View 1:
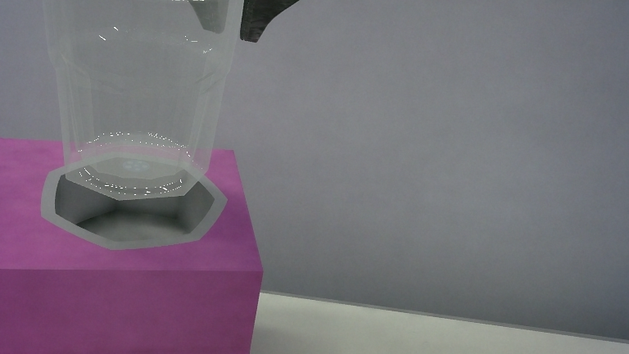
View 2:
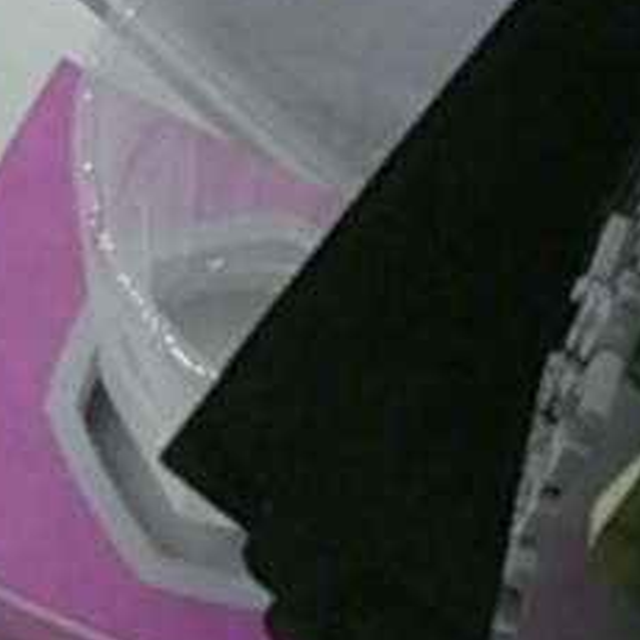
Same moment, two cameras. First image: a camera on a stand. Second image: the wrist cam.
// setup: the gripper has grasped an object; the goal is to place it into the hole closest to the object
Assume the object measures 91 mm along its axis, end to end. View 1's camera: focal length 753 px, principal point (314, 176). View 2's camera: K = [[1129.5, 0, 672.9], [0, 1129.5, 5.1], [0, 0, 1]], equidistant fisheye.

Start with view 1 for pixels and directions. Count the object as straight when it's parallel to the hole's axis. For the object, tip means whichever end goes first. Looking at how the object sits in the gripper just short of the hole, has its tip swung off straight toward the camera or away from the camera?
Its tip has swung 4° toward the camera.

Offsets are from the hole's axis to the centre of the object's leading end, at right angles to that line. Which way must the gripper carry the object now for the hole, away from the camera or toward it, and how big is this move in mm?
Toward the camera, 0.9 mm.

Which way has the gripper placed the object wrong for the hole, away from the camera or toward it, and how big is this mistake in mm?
Away from the camera, 0.9 mm.

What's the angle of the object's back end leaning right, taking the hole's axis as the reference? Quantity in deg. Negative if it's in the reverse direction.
-1

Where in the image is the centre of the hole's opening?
(134, 196)

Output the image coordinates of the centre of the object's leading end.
(136, 168)

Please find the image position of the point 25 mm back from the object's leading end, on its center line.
(138, 118)

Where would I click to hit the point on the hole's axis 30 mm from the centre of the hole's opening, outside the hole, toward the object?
(138, 140)

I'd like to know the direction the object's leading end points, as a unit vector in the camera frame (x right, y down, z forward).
[-0.15, 0.89, 0.43]

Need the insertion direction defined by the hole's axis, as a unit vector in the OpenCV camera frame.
[-0.17, 0.86, 0.48]

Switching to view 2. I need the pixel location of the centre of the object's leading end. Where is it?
(275, 382)

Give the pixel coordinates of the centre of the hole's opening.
(262, 405)

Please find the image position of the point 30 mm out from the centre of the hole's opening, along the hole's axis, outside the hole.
(288, 365)

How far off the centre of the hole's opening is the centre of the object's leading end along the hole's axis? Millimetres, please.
14.7 mm

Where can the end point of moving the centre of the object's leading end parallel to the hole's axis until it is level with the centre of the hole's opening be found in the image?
(263, 401)

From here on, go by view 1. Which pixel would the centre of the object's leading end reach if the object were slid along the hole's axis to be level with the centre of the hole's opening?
(134, 195)

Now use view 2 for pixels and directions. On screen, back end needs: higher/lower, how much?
Lower, 4°

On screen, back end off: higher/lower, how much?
Higher, 4°
